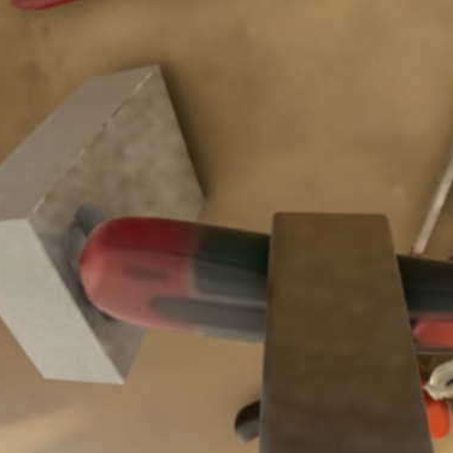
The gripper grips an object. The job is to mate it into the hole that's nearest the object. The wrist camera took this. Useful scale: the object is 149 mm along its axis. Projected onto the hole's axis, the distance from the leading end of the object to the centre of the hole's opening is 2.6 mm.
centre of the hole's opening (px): [101, 264]
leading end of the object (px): [93, 264]
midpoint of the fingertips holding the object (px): [326, 278]
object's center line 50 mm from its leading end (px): [285, 292]
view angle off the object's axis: 66°
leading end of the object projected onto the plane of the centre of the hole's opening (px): [85, 265]

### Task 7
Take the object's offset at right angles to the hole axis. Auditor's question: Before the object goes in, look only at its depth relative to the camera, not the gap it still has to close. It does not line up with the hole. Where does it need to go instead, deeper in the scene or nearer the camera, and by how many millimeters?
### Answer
Deeper in the scene, 7.9 mm

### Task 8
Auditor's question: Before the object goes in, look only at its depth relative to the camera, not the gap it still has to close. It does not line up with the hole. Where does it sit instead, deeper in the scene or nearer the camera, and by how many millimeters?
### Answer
Nearer the camera, 7.9 mm

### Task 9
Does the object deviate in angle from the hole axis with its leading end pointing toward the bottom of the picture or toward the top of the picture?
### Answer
up

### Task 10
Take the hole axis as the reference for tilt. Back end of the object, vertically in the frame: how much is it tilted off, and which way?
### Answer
11°, down

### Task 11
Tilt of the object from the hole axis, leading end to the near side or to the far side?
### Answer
near side

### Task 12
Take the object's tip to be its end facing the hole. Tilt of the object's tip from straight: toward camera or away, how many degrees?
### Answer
Toward, 10°
